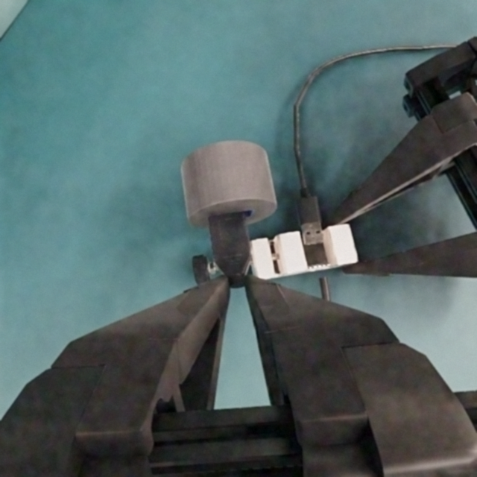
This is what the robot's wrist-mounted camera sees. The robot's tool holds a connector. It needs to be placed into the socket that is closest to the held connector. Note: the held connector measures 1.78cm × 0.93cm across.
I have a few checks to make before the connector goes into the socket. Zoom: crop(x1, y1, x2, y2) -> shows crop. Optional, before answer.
crop(130, 180, 270, 320)
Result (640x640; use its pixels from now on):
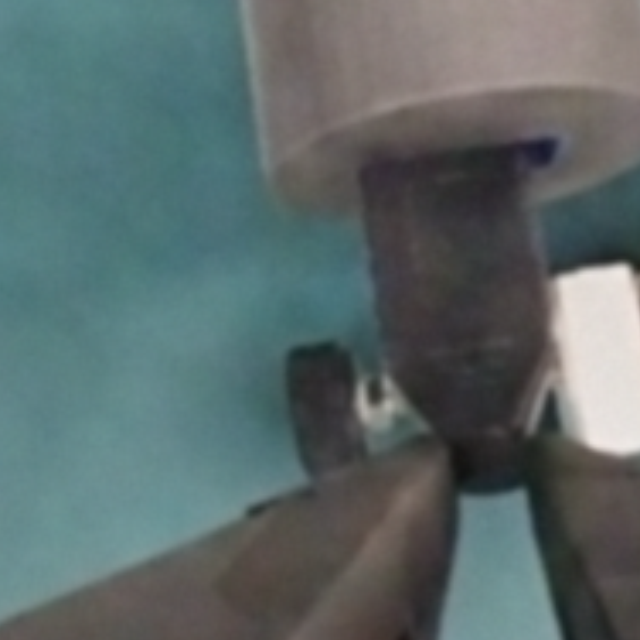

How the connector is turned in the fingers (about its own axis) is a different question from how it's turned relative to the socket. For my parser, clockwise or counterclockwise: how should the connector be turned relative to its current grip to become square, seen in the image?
counterclockwise

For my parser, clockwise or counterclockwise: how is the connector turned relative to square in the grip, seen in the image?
clockwise

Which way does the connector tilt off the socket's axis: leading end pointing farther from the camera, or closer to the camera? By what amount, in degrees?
11° farther

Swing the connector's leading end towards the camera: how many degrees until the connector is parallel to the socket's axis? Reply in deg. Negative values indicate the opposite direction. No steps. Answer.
11

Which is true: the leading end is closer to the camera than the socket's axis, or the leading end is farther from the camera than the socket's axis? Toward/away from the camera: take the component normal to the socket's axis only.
closer

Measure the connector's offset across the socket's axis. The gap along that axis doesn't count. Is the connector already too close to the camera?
Yes

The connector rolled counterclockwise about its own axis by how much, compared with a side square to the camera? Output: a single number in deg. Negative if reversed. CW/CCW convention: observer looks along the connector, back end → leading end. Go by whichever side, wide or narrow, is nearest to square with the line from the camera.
-2

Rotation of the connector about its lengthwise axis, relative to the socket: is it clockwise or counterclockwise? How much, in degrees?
2° counterclockwise

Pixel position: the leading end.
(439, 170)

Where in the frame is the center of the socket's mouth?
(471, 163)

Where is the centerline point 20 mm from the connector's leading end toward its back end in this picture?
(468, 345)

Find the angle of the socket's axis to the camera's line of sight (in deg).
73

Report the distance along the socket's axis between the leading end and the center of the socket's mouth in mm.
1.4 mm

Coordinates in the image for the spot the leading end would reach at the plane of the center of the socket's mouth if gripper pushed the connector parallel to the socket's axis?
(437, 157)

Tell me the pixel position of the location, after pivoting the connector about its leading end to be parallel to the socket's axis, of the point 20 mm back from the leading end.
(469, 355)

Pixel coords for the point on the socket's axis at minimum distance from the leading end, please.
(474, 175)
